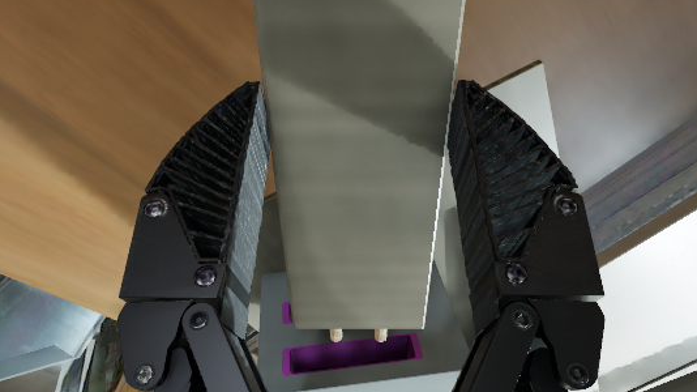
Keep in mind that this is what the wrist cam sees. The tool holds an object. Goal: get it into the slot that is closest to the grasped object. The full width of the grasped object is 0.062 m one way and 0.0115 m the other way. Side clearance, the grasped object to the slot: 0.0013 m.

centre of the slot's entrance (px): (352, 353)
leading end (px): (358, 338)
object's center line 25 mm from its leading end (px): (358, 301)
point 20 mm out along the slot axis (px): (351, 330)
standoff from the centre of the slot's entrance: 13.4 mm
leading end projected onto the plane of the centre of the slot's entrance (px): (358, 352)
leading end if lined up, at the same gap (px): (351, 338)
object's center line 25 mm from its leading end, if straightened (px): (358, 306)
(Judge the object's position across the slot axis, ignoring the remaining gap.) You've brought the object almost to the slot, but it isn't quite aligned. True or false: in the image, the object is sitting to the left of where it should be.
False
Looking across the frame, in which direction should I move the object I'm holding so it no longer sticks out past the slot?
To the left.
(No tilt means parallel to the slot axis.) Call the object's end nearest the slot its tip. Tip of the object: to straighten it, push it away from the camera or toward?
Away
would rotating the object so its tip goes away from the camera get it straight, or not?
yes
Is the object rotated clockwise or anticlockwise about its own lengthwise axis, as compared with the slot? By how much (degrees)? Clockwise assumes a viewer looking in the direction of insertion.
8° clockwise
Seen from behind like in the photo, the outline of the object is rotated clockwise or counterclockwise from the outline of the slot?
clockwise
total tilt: 7°
